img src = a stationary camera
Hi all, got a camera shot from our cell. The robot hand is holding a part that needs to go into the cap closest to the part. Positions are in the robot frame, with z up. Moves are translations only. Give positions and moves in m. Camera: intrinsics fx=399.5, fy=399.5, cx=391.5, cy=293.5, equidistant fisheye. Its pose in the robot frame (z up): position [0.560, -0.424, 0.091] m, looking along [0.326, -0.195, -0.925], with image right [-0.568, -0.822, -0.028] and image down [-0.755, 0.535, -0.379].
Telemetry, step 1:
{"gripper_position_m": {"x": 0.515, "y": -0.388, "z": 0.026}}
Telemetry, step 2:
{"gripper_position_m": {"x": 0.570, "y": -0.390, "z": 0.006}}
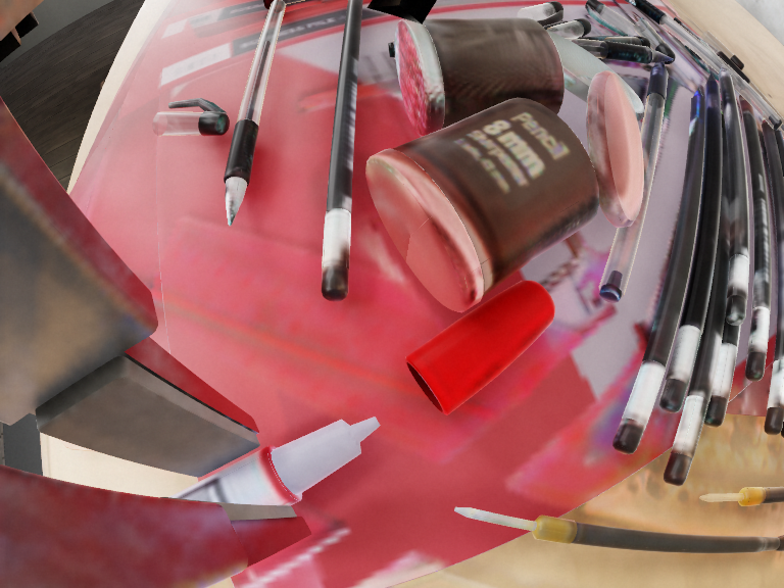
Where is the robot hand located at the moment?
{"x": 0.570, "y": -0.390, "z": 0.006}
